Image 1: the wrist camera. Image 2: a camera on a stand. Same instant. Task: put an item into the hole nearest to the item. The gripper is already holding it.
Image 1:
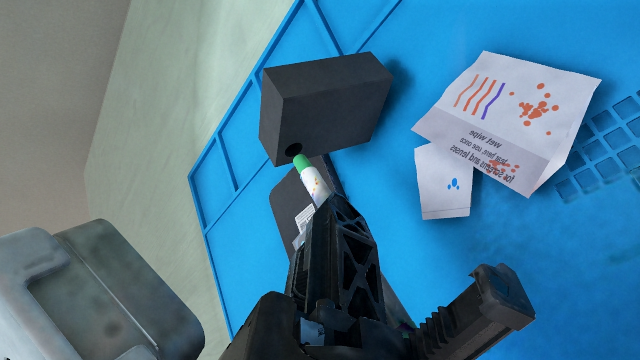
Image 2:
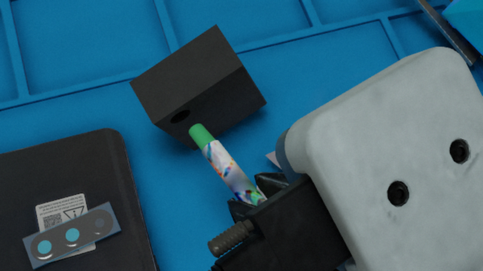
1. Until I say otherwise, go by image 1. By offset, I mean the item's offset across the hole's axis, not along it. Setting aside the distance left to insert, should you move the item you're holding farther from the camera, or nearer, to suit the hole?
Farther
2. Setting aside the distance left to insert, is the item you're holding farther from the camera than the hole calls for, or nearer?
Nearer
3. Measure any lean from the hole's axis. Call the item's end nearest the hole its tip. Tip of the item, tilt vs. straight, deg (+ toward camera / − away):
-7.6°
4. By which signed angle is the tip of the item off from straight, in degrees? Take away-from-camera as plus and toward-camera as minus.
+7.6°
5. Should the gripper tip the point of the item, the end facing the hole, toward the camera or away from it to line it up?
Toward the camera
